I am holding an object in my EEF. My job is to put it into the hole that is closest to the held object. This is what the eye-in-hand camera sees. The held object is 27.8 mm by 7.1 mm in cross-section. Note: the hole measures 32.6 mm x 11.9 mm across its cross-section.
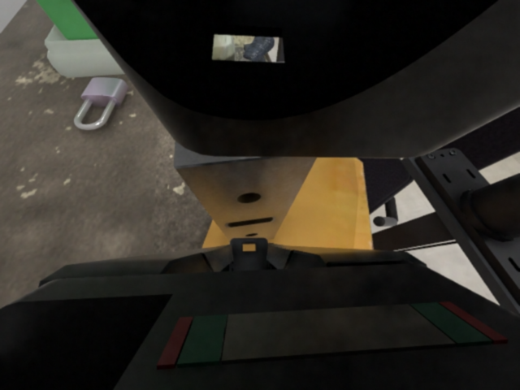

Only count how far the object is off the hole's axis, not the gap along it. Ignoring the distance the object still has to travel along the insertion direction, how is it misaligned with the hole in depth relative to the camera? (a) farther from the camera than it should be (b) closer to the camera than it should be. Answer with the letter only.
b
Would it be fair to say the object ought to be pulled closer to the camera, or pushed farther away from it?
pushed
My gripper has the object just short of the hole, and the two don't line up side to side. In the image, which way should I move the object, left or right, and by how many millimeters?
Right, 3 mm
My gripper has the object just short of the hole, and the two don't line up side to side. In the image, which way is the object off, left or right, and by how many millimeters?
Left, 3 mm
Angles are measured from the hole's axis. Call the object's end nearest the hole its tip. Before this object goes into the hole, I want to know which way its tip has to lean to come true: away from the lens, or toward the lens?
Away from the lens
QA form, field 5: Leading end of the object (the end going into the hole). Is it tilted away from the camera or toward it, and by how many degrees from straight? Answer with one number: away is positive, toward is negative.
-2°
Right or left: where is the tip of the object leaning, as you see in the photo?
right
